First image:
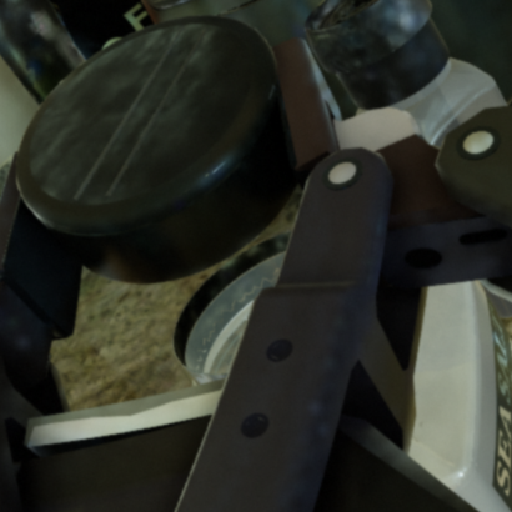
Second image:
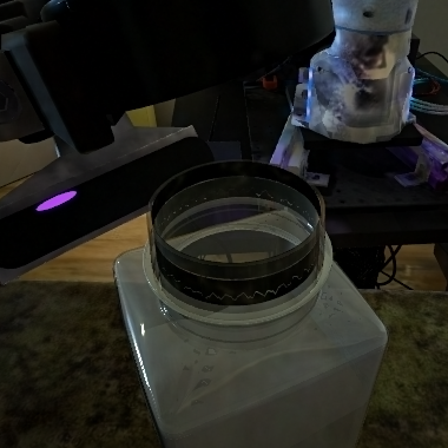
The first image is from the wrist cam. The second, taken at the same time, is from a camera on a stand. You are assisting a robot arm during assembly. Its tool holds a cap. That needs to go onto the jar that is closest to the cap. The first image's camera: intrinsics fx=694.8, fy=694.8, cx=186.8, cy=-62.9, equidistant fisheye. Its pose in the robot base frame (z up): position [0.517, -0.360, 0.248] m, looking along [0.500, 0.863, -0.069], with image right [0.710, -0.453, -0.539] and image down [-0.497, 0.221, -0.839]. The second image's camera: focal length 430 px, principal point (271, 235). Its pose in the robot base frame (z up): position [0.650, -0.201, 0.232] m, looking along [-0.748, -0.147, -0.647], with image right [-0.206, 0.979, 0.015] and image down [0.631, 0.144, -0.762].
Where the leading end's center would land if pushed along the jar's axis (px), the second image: (221, 205)
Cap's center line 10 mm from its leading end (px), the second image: (194, 17)
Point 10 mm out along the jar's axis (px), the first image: (236, 266)
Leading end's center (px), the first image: (180, 171)
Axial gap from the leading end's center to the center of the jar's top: 37.2 mm
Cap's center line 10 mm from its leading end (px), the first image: (158, 139)
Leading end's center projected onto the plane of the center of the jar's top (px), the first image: (273, 296)
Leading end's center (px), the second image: (211, 66)
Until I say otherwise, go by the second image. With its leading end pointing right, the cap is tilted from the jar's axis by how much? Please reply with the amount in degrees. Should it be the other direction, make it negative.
16
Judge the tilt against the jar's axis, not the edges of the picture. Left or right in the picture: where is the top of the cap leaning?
Left
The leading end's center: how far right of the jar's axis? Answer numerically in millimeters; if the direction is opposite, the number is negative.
-4.1
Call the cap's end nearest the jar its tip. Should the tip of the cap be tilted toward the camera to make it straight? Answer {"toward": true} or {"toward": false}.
{"toward": false}
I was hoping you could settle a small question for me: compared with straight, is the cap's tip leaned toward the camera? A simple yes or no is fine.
Yes
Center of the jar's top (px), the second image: (236, 204)
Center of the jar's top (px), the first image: (259, 297)
